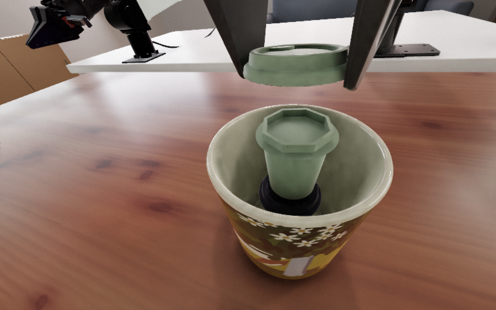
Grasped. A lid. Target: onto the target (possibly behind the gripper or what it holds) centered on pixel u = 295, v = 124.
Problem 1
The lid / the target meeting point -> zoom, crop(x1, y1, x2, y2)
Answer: crop(220, 30, 410, 220)
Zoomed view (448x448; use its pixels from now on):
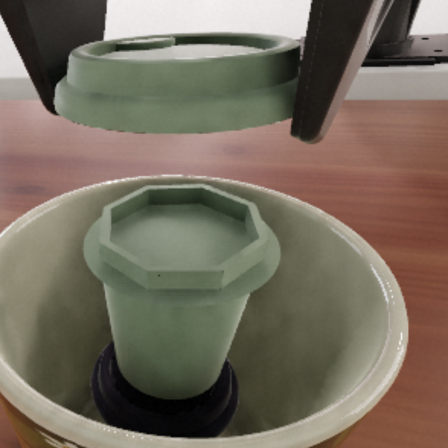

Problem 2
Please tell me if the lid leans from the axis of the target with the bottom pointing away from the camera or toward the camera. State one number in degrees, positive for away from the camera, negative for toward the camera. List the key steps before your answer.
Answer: Bottom at (174, 100)
10 mm back along its center line: (181, 21)
If it were straight, that would be at (179, 22)
The difference has a component of 1.6 px away from the camera
At about 1.54 px/mm, that's 1.6 / 1.54 = 1.0 mm
Its upper end leans asin(1.0 / 10) = 6° that way, so its bottom points toward the camera
So: -6

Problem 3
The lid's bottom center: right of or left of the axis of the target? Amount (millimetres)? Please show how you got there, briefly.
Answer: Bottom at (174, 100), target at (178, 221)
Gap along the axis ≈ 21.5 mm
Pushed straight on, it lands at (167, 222)
Its miss has a component of 11.3 px left
Scale that way ≈ 5.65 px/mm
Offset = 11.3 / 5.65 = 2.0 mm
So: 2.0 mm left
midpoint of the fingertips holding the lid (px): (177, 126)
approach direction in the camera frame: [0.10, 0.75, 0.66]
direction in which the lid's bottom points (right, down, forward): [0.06, 0.81, 0.58]
